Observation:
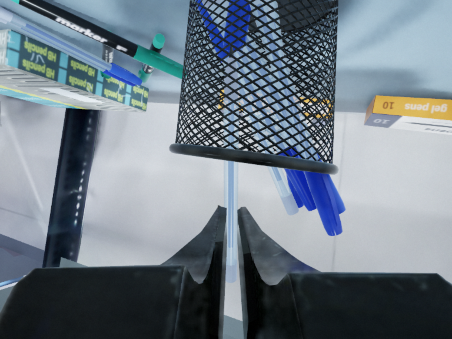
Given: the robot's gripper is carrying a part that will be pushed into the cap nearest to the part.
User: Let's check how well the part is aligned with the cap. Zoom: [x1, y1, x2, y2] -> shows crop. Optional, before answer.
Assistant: [180, 10, 280, 110]
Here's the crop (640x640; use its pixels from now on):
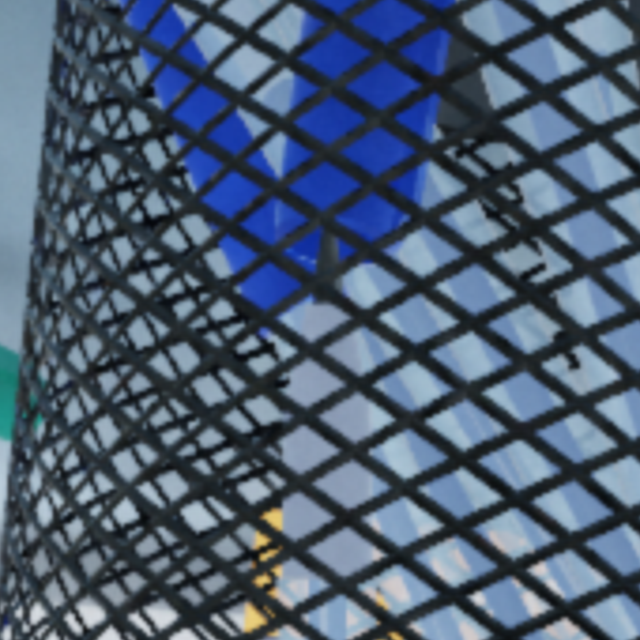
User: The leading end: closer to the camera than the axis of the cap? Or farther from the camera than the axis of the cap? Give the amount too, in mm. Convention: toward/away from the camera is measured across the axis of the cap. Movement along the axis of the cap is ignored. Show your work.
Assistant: Leading end at (328, 215), cap at (334, 245)
Gap along the axis ≈ 1.7 mm
Pushed straight in, it lands at (331, 191)
Its miss has a component of 52.8 px closer to the camera
Scale that way ≈ 5.64 px/mm
Offset = 52.8 / 5.64 = 9.4 mm
Final answer: 9.4 mm closer
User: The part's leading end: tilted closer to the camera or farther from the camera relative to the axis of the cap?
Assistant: Closer
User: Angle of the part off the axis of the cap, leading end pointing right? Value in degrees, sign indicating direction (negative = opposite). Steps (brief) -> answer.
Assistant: Leading end at (328, 215)
10 mm back along its center line: (328, 365)
If it were straight, that would be at (309, 356)
The difference has a component of 19.4 px right
At about 13.89 px/mm, that's 19.4 / 13.89 = 1.4 mm
Its tail end leans asin(1.4 / 10) = 8° that way, so its leading end points left
Final answer: -8
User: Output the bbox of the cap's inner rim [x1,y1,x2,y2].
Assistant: [285, 223, 382, 265]
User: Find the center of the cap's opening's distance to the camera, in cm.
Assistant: 14.7 cm
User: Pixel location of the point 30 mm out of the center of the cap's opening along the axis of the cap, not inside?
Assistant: (281, 637)
